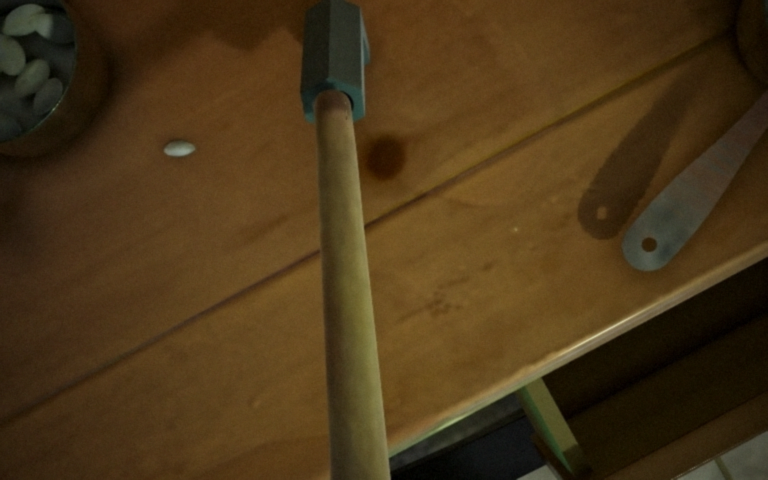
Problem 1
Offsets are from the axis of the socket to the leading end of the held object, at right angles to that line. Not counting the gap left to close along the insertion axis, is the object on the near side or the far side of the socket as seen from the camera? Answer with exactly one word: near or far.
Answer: near
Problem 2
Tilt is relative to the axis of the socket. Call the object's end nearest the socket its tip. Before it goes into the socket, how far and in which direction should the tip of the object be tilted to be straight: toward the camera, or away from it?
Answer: 3.0° toward the camera
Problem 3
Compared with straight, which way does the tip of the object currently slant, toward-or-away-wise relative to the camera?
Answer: Away from the camera
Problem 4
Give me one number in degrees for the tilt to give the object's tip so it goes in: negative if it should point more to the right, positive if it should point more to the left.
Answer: -3.4°
